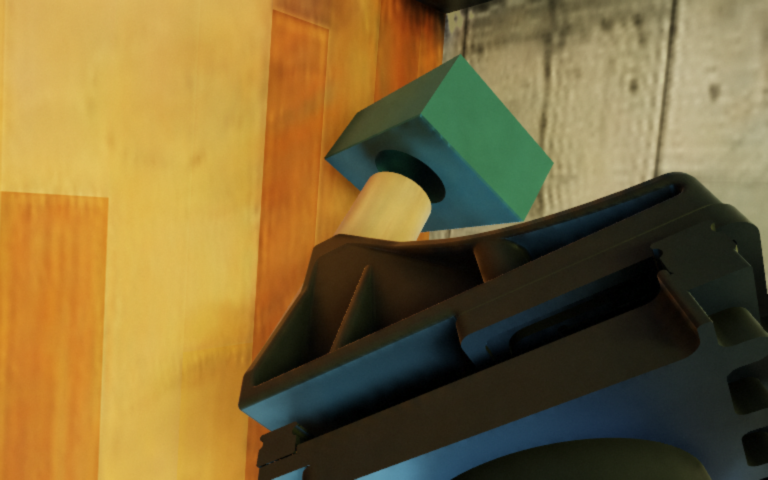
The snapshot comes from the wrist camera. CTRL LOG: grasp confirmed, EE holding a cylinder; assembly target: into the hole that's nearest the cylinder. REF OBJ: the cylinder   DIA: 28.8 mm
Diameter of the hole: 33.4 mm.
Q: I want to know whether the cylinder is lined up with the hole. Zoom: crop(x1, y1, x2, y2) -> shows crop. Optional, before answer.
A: crop(330, 110, 500, 280)
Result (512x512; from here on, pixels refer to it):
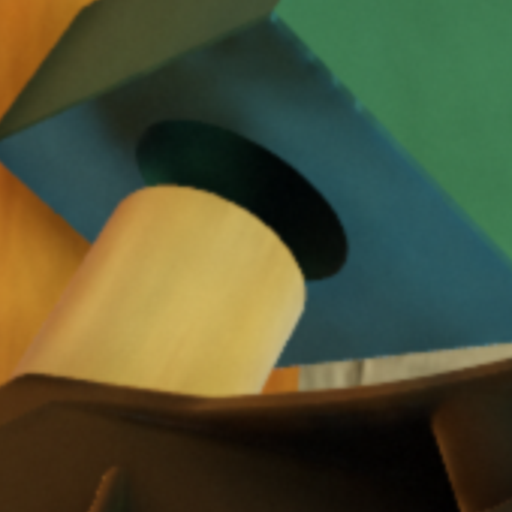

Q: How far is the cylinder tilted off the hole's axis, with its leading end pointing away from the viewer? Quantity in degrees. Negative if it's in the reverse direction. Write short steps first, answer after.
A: If it were straight, the cylinder would be seen about 65° from end-on
It's seen about 55° from end-on
Its rear end leans 65 - 55 = 10° toward the viewer, so its leading end points away from the viewer
Answer: +10

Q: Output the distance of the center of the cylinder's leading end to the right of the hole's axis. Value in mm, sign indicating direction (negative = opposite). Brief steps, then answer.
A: Leading end at (208, 260), hole at (239, 204)
Gap along the axis ≈ 9.9 mm
Pushed straight in, it lands at (243, 205)
Its miss has a component of 4.2 px to the right
Scale that way ≈ 7.22 px/mm
Offset = 4.2 / 7.22 = 0.6 mm
Answer: +0.6

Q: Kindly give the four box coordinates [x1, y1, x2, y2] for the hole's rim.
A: [135, 119, 347, 281]

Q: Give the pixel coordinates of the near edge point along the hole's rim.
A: (272, 152)

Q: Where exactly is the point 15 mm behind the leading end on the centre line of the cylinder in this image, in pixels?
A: (162, 342)

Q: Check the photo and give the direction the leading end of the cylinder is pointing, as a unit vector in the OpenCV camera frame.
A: [0.42, -0.76, 0.50]

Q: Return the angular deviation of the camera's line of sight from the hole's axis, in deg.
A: 62°

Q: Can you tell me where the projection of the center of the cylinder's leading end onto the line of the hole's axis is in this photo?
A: (204, 258)

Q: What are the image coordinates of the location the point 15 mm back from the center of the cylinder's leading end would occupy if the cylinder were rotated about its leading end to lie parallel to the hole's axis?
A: (153, 347)
